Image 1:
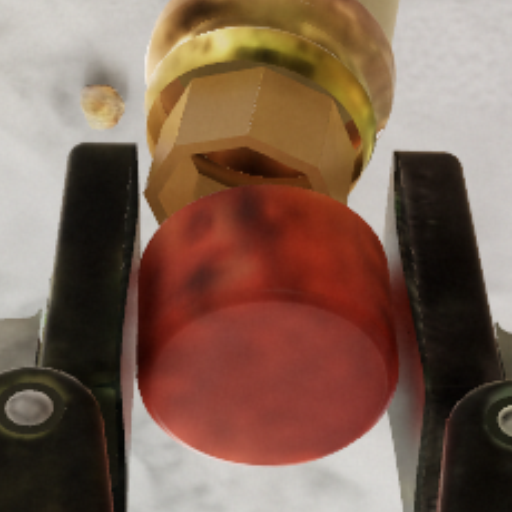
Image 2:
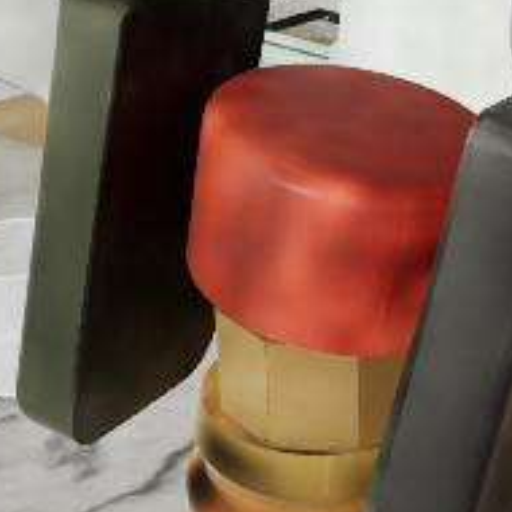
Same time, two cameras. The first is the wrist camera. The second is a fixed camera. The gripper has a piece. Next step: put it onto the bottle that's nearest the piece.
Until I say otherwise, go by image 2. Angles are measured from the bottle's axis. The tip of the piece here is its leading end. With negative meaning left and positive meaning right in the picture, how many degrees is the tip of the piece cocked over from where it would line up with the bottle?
-11°
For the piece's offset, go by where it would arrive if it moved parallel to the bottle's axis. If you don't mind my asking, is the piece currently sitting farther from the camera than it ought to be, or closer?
closer
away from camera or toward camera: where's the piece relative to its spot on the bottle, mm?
toward camera, 5.0 mm
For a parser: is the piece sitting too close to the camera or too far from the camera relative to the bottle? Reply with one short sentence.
It is too close to the camera.
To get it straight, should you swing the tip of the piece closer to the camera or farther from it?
closer
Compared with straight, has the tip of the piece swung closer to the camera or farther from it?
farther
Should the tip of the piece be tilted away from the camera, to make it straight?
No
